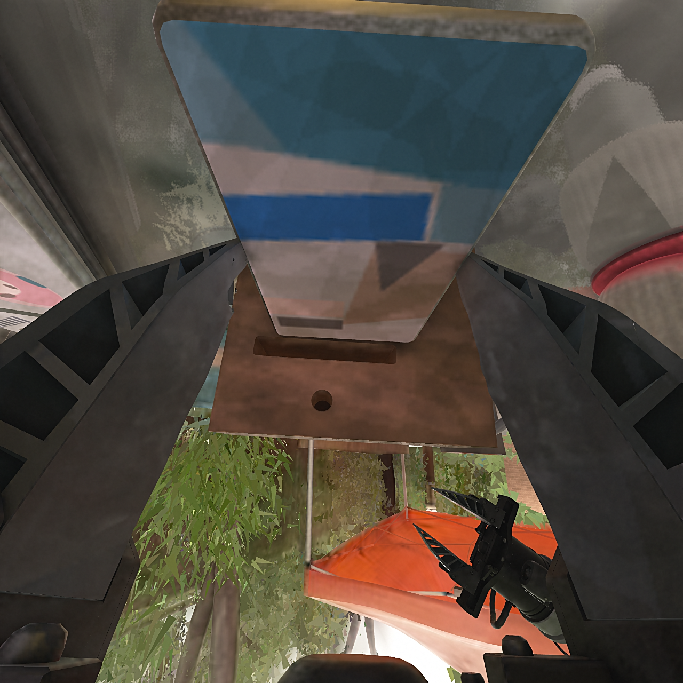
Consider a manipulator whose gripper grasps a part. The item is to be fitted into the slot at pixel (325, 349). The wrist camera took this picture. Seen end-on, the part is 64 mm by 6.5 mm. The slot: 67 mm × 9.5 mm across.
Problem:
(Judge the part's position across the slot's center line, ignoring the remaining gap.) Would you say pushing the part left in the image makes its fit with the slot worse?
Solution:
No

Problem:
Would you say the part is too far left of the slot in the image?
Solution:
No

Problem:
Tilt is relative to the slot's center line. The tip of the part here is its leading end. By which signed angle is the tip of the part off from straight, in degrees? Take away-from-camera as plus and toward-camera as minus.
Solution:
-3°

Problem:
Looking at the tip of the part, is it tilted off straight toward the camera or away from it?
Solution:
Toward

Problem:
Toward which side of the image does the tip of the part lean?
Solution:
Right

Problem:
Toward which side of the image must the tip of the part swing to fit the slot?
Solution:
Left

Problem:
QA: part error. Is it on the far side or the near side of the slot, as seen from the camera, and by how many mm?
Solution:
Far side, 7.7 mm

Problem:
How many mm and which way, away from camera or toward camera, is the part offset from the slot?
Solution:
7.7 mm away from the camera.
